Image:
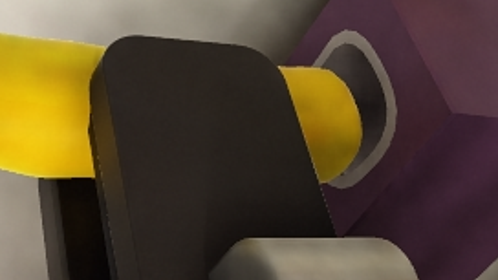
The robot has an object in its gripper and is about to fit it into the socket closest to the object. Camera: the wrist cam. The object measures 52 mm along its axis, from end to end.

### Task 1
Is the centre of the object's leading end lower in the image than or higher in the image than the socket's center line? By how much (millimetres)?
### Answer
2.5 mm lower
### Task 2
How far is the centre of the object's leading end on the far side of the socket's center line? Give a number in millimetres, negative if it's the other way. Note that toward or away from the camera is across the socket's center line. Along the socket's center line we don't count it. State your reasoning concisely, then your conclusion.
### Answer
Leading end at (338, 126), socket at (342, 107)
Gap along the axis ≈ 6.1 mm
Pushed straight in, it lands at (375, 130)
Its miss has a component of 34.0 px toward the camera
Scale that way ≈ 4.58 px/mm
Offset = 34.0 / 4.58 = 7.4 mm
=> -7.4
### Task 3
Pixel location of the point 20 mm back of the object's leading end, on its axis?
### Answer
(201, 115)
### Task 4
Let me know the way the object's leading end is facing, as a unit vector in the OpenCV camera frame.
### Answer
[0.85, 0.15, 0.51]
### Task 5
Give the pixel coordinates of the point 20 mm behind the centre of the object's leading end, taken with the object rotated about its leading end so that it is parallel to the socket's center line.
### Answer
(202, 114)
